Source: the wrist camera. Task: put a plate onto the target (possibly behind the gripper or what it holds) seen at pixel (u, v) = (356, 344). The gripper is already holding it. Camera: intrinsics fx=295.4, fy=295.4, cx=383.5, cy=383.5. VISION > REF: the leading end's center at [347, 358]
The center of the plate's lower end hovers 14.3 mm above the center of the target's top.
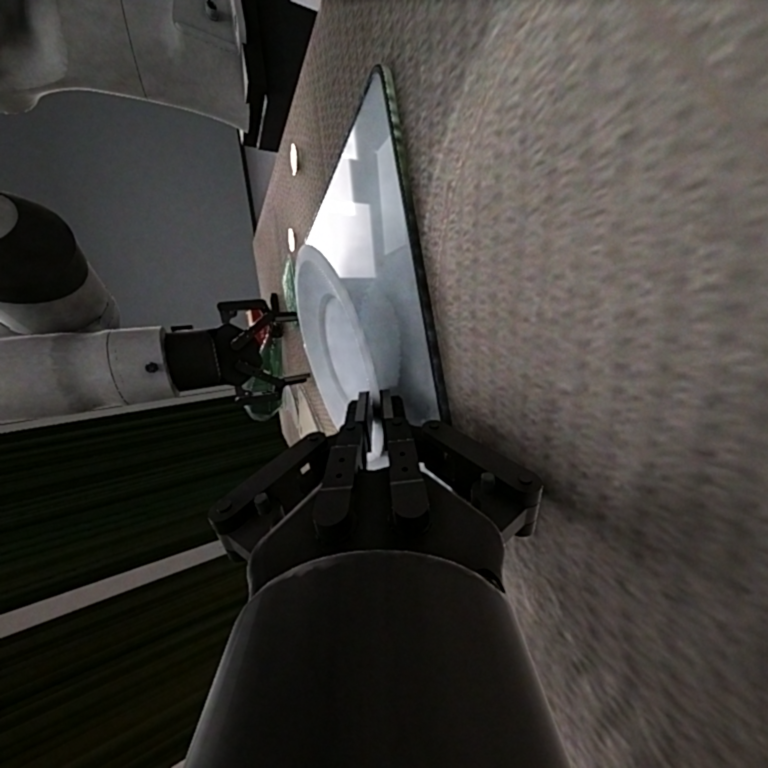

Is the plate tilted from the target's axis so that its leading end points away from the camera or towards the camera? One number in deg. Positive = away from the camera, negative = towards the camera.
-1.8
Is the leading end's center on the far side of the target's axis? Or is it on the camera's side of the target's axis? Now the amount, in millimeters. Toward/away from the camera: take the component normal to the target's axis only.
Unclear from this view: somewhere between 13 mm to the camera's side and 2 mm to the camera's side. I'd look again from closer, or from another side.
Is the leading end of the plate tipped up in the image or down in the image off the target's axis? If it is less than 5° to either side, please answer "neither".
up
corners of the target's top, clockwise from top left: [379, 60], [466, 552], [346, 474], [305, 246]
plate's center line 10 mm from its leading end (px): [336, 361]
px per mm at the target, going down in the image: 1.1
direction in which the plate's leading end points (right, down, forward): [0.87, -0.30, 0.39]
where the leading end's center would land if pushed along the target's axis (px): [361, 356]
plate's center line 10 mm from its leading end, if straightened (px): [336, 360]
